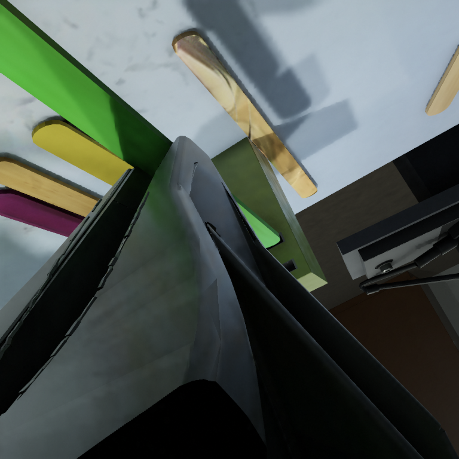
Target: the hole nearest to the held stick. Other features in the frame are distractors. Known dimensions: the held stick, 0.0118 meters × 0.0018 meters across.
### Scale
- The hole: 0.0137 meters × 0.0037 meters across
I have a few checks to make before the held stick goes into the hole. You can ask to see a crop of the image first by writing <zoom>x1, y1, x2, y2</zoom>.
<zoom>220, 190, 320, 290</zoom>
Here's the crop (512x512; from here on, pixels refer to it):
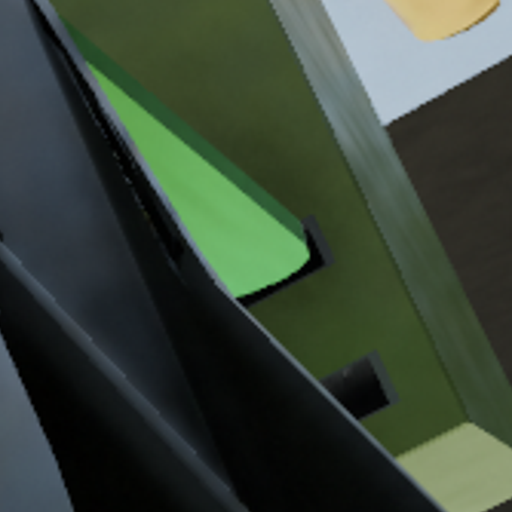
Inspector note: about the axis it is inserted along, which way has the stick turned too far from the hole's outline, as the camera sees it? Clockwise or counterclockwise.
clockwise
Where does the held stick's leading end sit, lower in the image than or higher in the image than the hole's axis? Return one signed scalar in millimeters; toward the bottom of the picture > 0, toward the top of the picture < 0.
0.9
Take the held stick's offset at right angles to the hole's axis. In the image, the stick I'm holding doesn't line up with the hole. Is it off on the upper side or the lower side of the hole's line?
lower
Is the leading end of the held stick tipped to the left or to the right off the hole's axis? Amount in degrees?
right, 1 degree
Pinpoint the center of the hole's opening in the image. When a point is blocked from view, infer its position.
[231, 287]
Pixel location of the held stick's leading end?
[247, 281]
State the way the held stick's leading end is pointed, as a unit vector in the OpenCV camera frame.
[0.44, 0.32, 0.84]
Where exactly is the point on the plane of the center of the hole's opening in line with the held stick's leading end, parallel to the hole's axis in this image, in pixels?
[269, 295]
